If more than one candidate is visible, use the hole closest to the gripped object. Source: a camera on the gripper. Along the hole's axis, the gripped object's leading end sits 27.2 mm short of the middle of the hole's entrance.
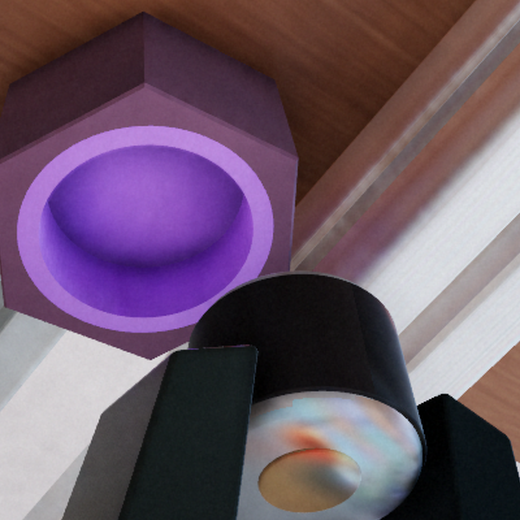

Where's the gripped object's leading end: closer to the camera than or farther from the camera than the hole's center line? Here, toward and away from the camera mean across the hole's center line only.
Farther
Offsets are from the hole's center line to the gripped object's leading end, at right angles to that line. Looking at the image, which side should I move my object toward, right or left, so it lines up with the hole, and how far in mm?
Left, 21.7 mm
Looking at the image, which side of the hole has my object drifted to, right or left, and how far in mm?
Right, 21.7 mm
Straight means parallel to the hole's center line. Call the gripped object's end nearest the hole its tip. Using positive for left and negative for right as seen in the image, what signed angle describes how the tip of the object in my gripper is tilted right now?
-3°
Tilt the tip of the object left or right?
Left
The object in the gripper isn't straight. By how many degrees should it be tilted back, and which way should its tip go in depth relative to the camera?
4°, tip away from the camera
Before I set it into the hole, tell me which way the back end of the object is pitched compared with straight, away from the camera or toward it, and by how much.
Away from the camera by 4°
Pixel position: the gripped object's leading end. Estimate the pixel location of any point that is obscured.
(291, 339)
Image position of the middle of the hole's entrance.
(147, 236)
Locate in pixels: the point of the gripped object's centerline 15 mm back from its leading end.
(301, 419)
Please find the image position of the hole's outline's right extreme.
(253, 222)
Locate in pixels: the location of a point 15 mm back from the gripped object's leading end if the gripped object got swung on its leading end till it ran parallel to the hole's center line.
(307, 413)
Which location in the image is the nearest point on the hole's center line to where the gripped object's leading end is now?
(149, 343)
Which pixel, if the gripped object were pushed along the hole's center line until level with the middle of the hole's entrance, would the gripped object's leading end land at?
(268, 234)
